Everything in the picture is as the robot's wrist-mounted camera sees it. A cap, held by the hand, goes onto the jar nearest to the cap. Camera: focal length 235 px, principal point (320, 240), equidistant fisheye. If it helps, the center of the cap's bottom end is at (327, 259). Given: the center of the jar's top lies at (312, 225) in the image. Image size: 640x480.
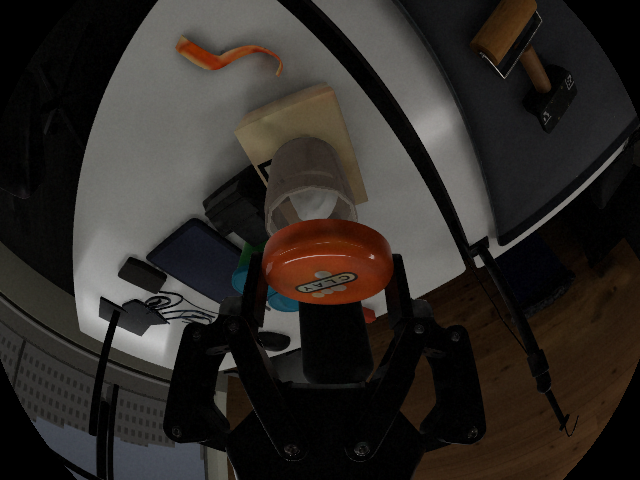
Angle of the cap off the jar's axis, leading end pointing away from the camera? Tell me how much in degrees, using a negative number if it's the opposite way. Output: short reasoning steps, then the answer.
If it were straight, the cap would be seen about 51° from end-on
It's seen about 59° from end-on
Its back end leans 59 - 51 = 8° away from the camera, so its leading end points towards the camera
Final answer: -8
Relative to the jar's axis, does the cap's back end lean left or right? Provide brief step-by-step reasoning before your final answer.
Leading end at (327, 259)
10 mm back along its center line: (327, 275)
If it were straight, that would be at (329, 273)
The difference has a component of 2.5 px left
At about 1.83 px/mm, that's 2.5 / 1.83 = 1.4 mm
Its back end leans asin(1.4 / 10) = 8° that way, so its leading end points right
Final answer: Left
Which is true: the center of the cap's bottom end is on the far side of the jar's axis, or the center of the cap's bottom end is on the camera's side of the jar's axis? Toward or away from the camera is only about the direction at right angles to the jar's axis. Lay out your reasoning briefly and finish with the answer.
Leading end at (327, 259), jar at (312, 225)
Gap along the axis ≈ 40.6 mm
Pushed straight on, it lands at (320, 214)
Its miss has a component of 9.9 px towards the camera
Scale that way ≈ 1.07 px/mm
Offset = 9.9 / 1.07 = 9.3 mm
Final answer: Camera's side
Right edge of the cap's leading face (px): (390, 258)
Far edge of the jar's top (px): (316, 254)
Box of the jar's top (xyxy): [267, 187, 356, 254]
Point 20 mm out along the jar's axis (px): (314, 245)
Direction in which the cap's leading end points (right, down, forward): [0.03, -0.81, 0.59]
